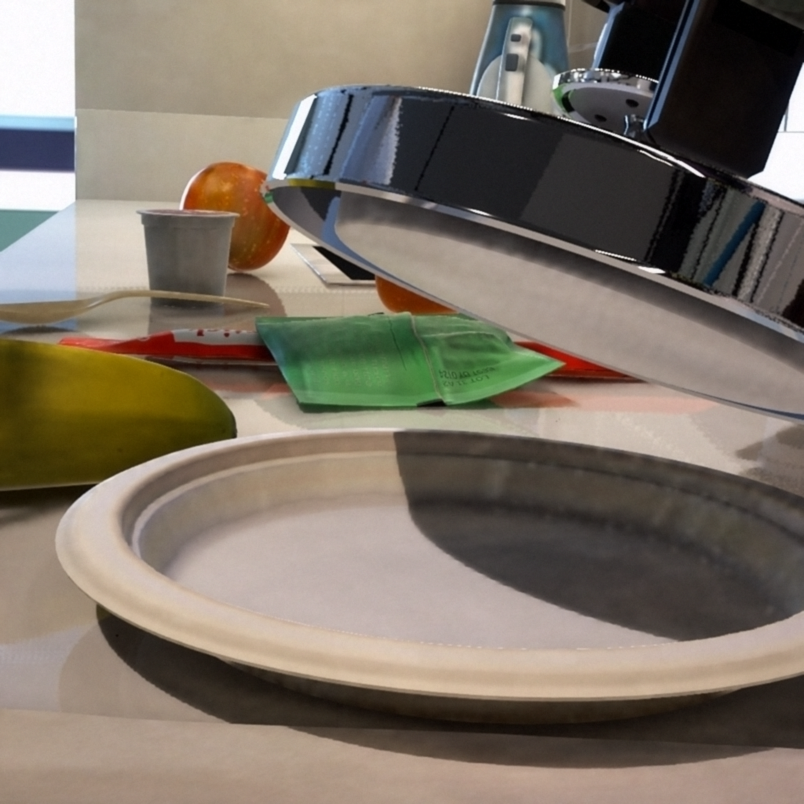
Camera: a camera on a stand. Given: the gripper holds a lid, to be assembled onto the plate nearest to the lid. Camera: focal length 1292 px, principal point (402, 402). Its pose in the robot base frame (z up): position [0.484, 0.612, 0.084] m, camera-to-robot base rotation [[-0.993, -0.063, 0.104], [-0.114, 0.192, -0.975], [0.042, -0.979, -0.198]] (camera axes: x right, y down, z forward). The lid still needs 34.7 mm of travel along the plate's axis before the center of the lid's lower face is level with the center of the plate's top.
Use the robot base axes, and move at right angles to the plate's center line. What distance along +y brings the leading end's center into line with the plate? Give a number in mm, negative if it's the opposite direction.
13.1
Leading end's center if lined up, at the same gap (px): (485, 328)
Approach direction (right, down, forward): [-0.04, 0.98, 0.20]
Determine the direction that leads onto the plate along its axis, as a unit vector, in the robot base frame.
[0.00, 0.00, -1.00]
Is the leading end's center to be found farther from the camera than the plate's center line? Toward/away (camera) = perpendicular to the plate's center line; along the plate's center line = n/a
Yes
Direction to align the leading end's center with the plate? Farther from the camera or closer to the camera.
Closer
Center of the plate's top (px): (474, 513)
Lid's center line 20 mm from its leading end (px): (616, 226)
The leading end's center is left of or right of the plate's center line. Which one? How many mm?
17.6 mm right
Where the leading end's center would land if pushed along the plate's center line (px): (568, 500)
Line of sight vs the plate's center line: 74 deg
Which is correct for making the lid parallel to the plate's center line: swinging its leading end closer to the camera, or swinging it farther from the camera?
Farther
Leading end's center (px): (580, 324)
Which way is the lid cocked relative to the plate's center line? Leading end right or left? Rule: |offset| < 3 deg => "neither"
Left
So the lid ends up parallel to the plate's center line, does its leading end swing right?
Yes
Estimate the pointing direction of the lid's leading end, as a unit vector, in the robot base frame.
[0.28, 0.25, -0.93]
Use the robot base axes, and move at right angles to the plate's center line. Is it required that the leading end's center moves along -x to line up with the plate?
No
